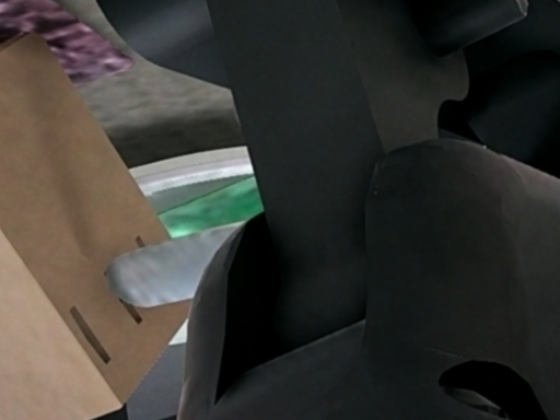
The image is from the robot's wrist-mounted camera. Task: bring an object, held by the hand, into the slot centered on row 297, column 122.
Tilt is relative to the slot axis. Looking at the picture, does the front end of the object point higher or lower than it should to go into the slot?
higher
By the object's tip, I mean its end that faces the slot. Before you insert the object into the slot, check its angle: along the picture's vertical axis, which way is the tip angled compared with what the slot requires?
Up
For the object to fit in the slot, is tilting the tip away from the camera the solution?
No
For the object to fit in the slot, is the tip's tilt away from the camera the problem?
Yes
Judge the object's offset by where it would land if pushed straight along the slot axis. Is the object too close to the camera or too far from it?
Too close
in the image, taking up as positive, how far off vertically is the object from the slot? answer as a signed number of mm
+2.9 mm
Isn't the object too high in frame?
Yes
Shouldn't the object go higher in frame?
No
